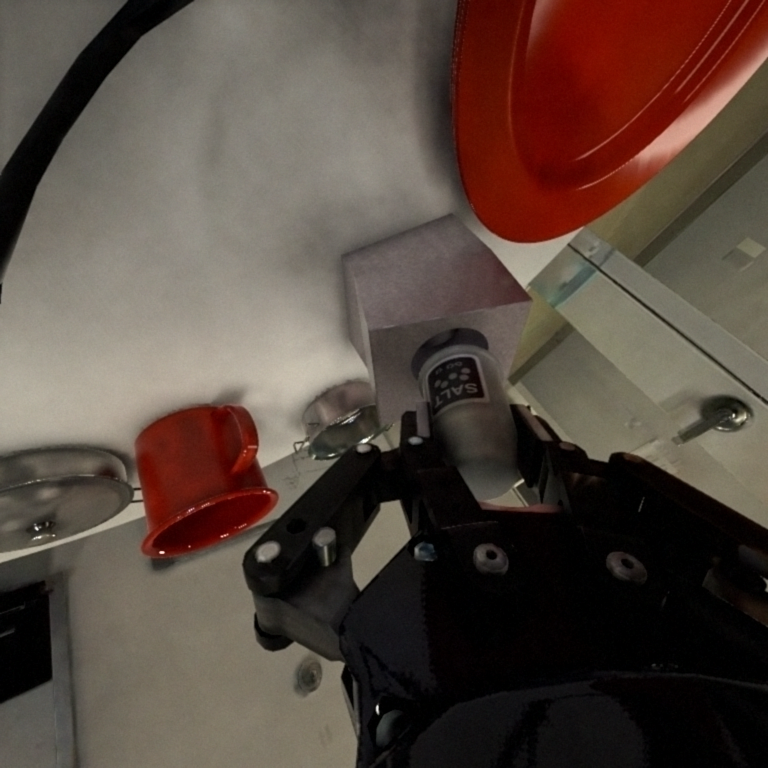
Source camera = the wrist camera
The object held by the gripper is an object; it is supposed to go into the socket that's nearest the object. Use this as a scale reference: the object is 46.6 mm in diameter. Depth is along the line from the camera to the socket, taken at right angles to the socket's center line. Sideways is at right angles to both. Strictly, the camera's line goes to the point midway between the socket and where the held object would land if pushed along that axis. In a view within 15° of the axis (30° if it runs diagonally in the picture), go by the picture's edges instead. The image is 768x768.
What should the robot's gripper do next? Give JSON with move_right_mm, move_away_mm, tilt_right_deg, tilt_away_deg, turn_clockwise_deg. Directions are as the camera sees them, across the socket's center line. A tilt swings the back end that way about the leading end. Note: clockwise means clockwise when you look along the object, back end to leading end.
{"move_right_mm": -0.3, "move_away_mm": 0.4, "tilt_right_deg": 7, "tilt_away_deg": 18, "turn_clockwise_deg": 0}
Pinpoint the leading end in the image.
(459, 379)
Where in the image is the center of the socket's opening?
(449, 359)
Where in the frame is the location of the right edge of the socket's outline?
(487, 342)
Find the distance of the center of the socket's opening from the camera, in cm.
20.5 cm
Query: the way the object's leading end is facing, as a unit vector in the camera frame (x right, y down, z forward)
[0.06, -0.58, 0.81]
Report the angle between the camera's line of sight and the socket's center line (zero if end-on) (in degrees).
50 degrees
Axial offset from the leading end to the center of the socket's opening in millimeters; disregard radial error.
17 mm
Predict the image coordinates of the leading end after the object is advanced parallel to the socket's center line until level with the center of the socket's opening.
(449, 358)
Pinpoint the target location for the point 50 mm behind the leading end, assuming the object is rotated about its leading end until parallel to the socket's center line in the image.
(496, 458)
